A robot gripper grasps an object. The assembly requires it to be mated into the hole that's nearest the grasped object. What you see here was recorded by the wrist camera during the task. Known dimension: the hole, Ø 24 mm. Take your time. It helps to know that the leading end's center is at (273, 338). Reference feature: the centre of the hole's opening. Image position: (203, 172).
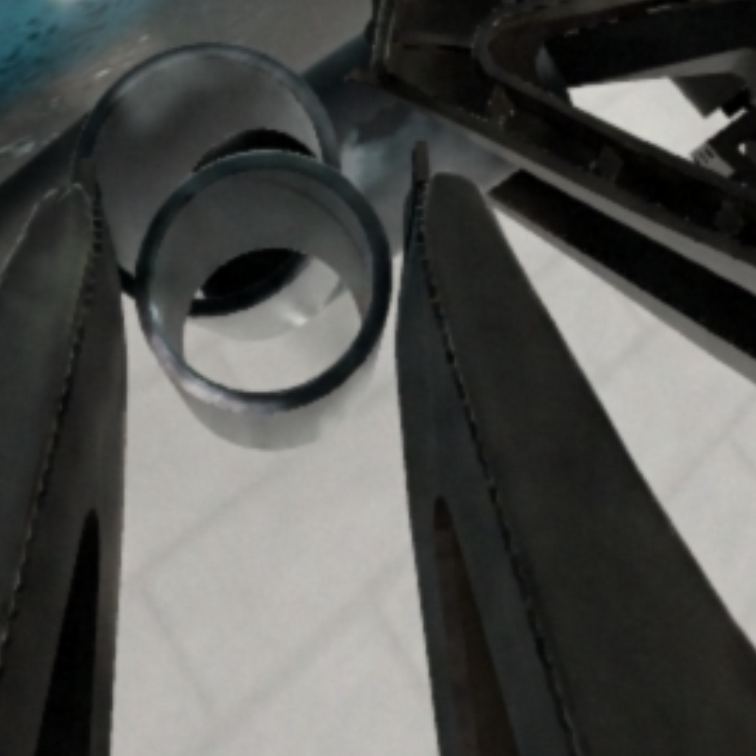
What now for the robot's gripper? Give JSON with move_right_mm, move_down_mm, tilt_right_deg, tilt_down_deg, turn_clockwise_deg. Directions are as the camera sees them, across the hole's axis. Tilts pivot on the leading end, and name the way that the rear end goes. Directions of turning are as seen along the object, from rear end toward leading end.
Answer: {"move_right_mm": -7.7, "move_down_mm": -16.1, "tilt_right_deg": -3, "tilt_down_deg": 8, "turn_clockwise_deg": 0}
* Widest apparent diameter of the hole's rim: 245 px
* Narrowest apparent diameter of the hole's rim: 231 px
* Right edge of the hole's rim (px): (323, 171)
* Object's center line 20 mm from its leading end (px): (264, 286)
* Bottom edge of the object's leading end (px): (271, 452)
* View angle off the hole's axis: 14°

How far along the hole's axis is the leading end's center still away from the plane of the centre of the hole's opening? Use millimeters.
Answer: Hard to tell from nearly end-on: about 0 to 11 mm. A look from the side would settle it.
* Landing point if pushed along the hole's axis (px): (278, 341)
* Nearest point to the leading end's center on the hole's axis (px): (195, 162)
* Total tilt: 9°
